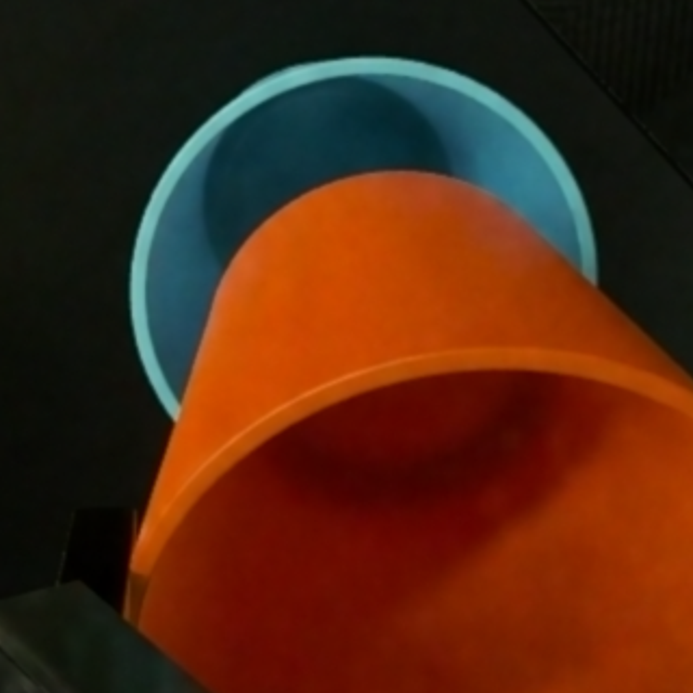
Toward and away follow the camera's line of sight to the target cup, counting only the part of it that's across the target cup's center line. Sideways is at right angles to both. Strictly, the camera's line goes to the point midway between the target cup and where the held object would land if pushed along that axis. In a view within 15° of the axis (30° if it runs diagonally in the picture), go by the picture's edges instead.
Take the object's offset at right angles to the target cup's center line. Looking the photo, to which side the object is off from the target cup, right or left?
Right
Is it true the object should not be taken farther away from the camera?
Yes
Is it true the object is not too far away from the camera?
No
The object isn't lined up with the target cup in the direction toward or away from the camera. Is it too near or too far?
Too far
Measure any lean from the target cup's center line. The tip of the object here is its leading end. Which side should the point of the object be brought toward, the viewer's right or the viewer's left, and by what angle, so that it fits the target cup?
The viewer's left, 3.7°
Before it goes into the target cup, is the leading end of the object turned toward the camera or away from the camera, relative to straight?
toward
